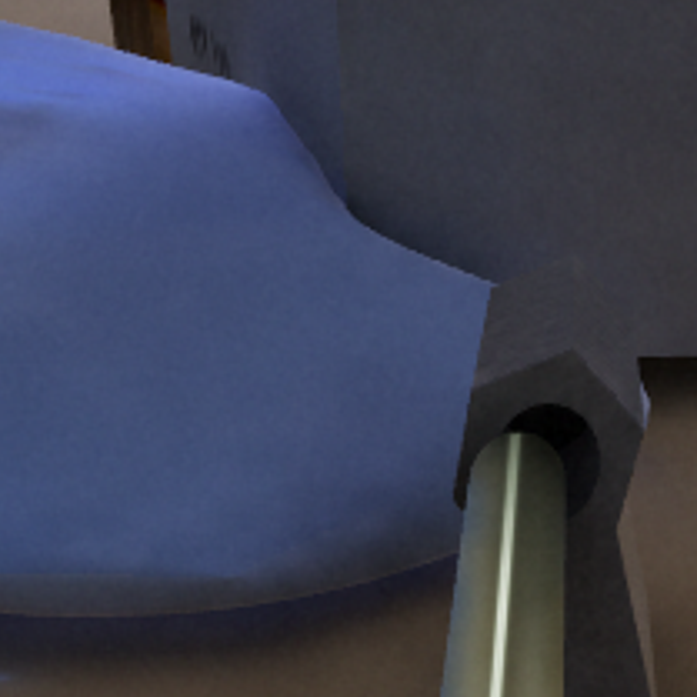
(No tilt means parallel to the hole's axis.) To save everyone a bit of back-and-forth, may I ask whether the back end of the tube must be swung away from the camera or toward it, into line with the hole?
Toward
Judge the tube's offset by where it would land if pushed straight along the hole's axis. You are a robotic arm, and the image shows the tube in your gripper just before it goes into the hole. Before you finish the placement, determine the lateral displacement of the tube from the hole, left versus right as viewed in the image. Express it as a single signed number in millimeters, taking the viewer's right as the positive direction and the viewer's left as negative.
-4 mm
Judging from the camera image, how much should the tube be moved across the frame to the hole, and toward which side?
4 mm toward the right
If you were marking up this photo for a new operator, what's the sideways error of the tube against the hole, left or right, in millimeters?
Left, 4 mm
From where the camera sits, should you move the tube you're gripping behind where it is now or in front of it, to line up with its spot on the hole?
In front
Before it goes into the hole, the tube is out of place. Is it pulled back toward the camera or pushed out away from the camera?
Pushed out
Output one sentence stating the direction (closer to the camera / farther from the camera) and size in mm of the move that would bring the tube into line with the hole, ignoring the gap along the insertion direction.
Move it 2 mm closer to the camera.
